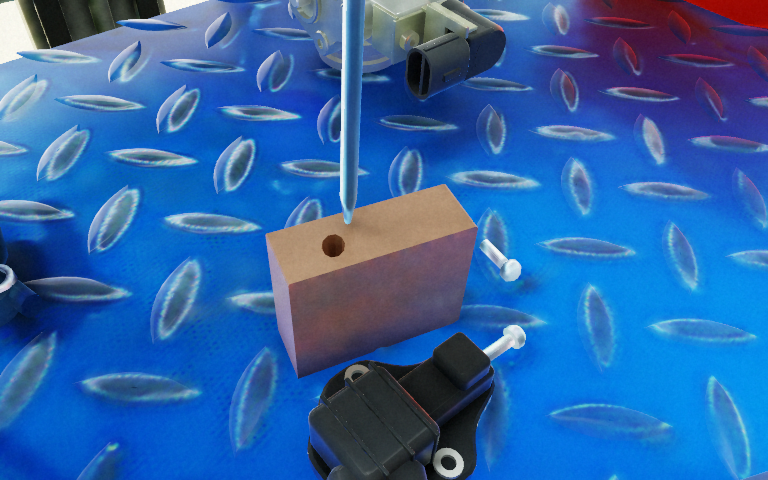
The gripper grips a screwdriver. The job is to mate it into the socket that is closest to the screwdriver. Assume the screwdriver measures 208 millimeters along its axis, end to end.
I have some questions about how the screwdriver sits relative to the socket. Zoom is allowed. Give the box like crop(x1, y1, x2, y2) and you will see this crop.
crop(260, 140, 420, 300)
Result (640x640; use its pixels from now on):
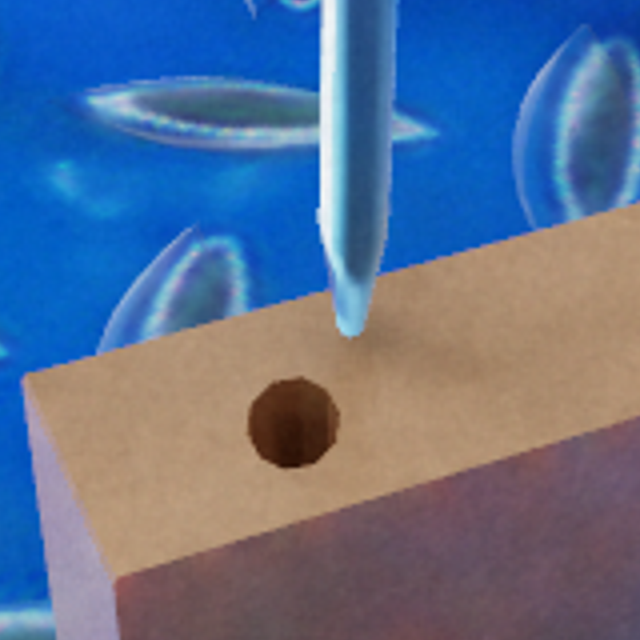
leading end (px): (351, 323)
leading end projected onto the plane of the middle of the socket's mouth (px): (351, 325)
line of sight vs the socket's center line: 43°
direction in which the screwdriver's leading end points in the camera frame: [-0.04, 0.69, 0.73]
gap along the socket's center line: 0 mm

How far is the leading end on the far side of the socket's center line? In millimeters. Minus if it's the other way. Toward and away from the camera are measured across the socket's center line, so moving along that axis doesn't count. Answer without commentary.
8

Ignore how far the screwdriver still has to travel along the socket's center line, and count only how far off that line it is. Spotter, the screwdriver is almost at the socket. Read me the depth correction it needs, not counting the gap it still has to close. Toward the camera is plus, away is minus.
+8 mm
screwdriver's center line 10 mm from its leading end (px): (351, 204)

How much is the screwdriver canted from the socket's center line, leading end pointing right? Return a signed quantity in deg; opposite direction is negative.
0
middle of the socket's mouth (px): (293, 422)
